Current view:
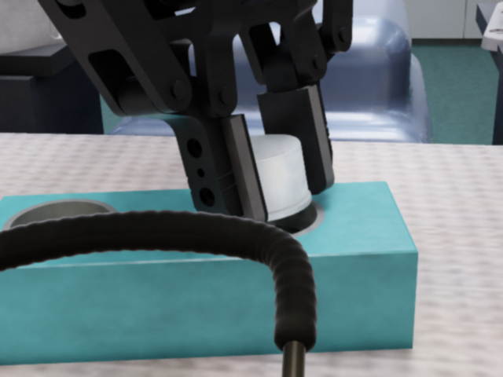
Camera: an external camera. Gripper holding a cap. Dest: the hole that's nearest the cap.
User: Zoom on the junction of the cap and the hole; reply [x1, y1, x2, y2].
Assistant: [160, 110, 350, 300]
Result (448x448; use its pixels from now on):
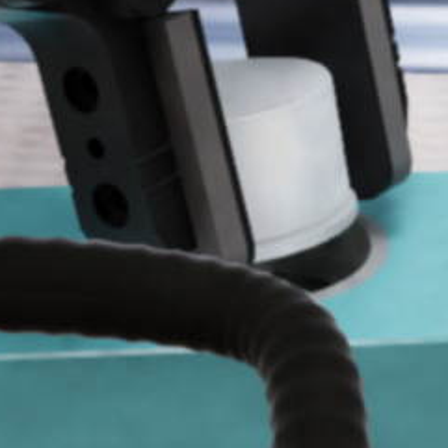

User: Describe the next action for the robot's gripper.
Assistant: Swing the cap's top 7° right and 7° towards the camera, pivoting on its bottom. Move the cap 1.4 mm right and 0.9 mm away from the camera. Then push it straight in.

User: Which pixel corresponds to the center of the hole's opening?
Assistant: (252, 246)

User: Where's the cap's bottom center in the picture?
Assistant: (242, 226)

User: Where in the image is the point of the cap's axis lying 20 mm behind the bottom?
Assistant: (221, 96)

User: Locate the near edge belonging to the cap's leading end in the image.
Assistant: (241, 265)

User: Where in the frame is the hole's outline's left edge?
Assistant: (135, 249)

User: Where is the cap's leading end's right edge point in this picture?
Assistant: (358, 209)

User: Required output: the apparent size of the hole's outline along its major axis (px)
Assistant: 235 px

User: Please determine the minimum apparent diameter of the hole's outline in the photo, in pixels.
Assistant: 103 px

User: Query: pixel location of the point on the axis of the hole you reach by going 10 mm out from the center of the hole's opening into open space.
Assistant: (251, 184)

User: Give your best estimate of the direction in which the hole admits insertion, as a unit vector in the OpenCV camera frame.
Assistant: [0.03, 0.91, 0.41]

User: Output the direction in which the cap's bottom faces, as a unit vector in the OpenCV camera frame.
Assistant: [0.16, 0.94, 0.29]

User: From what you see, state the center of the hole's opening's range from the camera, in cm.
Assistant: 27.4 cm

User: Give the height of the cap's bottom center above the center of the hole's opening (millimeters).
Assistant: 3.7 mm

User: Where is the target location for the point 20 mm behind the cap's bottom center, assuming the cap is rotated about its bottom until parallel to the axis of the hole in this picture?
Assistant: (239, 99)

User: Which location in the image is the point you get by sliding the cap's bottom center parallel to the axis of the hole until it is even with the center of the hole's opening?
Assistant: (243, 248)
